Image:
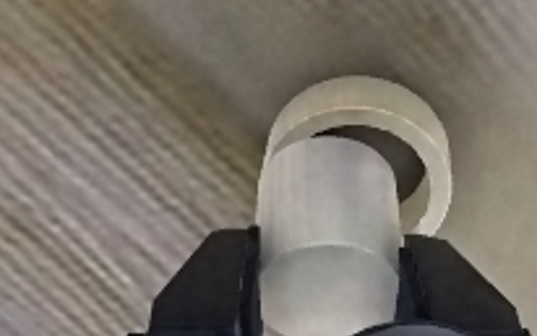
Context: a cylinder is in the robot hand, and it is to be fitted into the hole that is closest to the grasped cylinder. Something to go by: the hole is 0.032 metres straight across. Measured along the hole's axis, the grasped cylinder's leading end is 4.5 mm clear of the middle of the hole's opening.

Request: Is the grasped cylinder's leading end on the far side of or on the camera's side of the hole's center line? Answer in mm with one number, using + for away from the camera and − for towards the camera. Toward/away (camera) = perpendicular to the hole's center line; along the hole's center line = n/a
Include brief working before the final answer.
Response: Leading end at (327, 189), hole at (355, 191)
Gap along the axis ≈ 4.5 mm
Pushed straight in, it lands at (328, 178)
Its miss has a component of 11.2 px towards the camera
Scale that way ≈ 3.86 px/mm
Offset = 11.2 / 3.86 = 2.9 mm
Answer: -2.9

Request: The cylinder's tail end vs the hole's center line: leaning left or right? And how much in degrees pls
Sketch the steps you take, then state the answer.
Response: Leading end at (327, 189)
30 mm back along its center line: (328, 294)
If it were straight, that would be at (317, 276)
The difference has a component of 12.5 px right
At about 5.32 px/mm, that's 12.5 / 5.32 = 2.3 mm
Its tail end leans asin(2.3 / 30) = 4° that way, so its leading end points left
Answer: right, 4 degrees

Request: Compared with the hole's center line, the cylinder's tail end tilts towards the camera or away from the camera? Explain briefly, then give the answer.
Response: If it were straight, the cylinder would be seen about 33° from end-on
It's seen about 42° from end-on
Its tail end leans 42 - 33 = 9° away from the camera, so its leading end points towards the camera
Answer: away

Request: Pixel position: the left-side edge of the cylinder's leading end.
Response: (258, 187)

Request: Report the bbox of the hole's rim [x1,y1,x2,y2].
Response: [280, 126, 430, 251]

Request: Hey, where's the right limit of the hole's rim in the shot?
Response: (430, 197)

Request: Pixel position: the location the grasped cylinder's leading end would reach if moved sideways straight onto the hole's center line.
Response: (354, 203)
